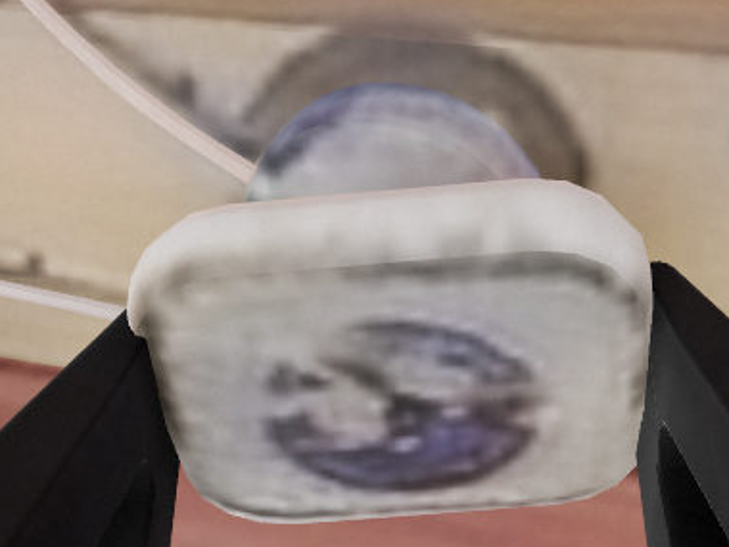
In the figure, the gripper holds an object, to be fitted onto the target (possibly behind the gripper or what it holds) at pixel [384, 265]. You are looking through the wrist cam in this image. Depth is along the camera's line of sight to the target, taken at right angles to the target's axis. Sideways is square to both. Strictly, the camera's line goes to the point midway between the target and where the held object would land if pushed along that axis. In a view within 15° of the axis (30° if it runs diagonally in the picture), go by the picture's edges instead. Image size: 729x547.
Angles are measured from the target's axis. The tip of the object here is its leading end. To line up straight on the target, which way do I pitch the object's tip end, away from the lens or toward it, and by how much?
Away from the lens, 7.3°

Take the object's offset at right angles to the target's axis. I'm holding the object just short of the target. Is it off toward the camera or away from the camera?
It's off toward the camera.

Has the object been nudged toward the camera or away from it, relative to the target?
Toward it

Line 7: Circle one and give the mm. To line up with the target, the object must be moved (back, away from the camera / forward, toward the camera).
Back, away from the camera, 5.6 mm

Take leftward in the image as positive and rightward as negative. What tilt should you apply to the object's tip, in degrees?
-17.9°

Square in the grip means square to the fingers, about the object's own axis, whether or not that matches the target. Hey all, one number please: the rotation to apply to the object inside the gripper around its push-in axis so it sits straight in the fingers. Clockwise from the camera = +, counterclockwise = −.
6.2°

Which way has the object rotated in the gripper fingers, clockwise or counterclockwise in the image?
Counterclockwise

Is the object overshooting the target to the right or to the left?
right

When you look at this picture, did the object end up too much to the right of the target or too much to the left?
right
